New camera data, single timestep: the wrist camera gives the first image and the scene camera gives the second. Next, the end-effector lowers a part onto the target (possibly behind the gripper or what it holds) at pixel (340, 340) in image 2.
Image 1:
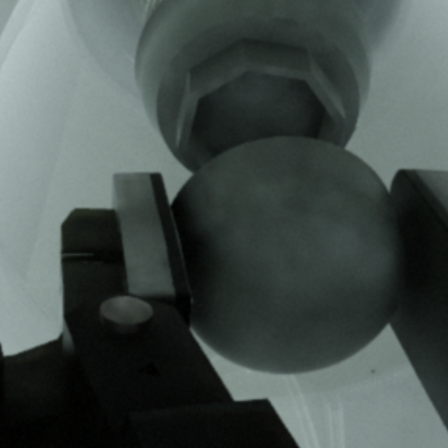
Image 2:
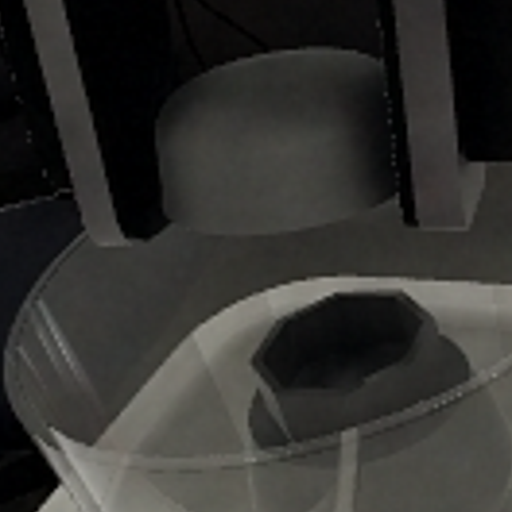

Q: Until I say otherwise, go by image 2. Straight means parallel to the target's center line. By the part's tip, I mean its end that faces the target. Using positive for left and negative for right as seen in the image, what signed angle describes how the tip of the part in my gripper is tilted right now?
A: 7°
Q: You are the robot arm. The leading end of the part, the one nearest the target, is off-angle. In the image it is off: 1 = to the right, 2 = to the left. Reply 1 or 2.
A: 2
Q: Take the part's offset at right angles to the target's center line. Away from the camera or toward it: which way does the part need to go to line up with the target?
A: away
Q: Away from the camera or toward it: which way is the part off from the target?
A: toward
